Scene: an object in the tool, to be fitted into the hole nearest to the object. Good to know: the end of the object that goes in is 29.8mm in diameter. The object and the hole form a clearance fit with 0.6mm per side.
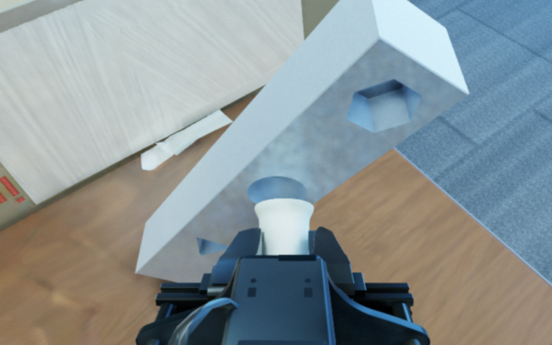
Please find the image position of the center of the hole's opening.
[277, 193]
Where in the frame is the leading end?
[284, 207]
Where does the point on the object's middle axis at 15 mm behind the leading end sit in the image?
[284, 236]
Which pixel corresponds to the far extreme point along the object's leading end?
[284, 216]
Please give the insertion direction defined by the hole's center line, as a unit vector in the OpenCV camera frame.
[0.00, -0.81, 0.59]
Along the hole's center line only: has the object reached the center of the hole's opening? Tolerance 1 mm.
No
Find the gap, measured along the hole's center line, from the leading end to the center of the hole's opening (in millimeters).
10
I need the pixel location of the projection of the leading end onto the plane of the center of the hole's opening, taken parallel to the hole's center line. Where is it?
[284, 191]
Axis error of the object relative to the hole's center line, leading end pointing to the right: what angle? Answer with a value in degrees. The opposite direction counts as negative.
0
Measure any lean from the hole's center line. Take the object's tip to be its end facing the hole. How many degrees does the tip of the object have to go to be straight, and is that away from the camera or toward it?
13°, away from the camera
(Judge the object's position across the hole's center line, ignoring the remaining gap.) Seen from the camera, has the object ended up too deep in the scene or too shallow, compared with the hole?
Too shallow
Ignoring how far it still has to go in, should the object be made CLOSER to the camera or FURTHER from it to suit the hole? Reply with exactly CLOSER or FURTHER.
FURTHER
